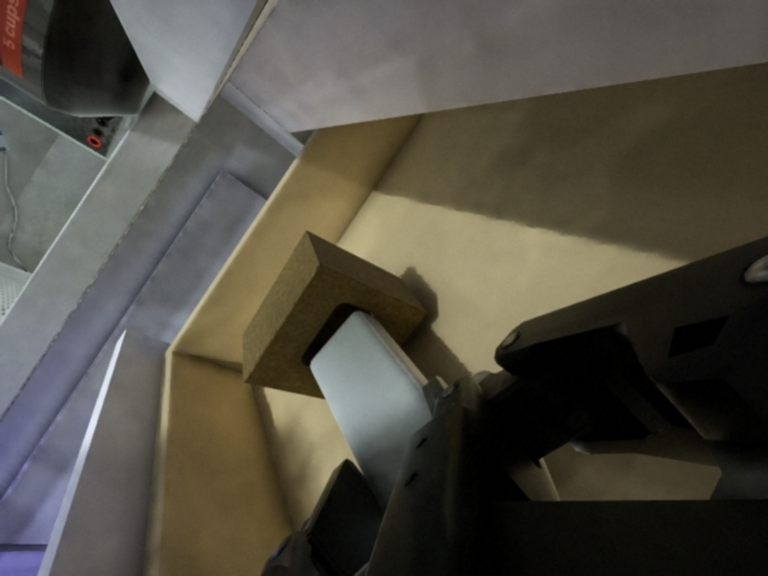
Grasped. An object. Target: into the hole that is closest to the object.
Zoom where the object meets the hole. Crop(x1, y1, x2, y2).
crop(200, 230, 470, 500)
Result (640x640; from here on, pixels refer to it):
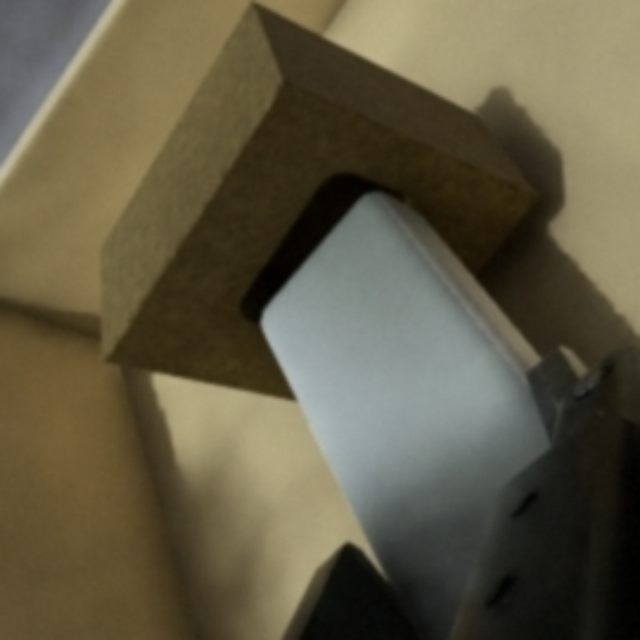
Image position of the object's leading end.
(337, 261)
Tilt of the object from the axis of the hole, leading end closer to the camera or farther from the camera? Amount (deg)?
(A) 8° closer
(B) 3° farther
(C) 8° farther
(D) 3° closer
D
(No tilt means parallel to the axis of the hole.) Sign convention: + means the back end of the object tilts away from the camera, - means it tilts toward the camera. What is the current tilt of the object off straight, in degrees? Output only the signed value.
+3
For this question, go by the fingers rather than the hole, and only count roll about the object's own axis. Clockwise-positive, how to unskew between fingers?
+9°
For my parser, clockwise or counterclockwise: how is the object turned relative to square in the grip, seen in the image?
counterclockwise
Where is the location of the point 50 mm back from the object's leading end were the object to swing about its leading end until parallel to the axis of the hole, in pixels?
(406, 448)
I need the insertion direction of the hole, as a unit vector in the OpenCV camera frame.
[-0.33, -0.52, 0.79]
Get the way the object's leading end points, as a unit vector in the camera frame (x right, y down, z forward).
[-0.49, -0.50, 0.72]
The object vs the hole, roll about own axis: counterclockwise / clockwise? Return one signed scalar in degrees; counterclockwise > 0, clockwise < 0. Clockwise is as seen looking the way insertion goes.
-11
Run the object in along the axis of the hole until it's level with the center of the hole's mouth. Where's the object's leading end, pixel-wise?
(334, 254)
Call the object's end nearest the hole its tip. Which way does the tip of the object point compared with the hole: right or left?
Left
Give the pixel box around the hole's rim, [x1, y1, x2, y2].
[229, 164, 421, 339]
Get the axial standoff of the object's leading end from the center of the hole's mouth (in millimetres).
2.5 mm
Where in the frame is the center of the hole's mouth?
(325, 258)
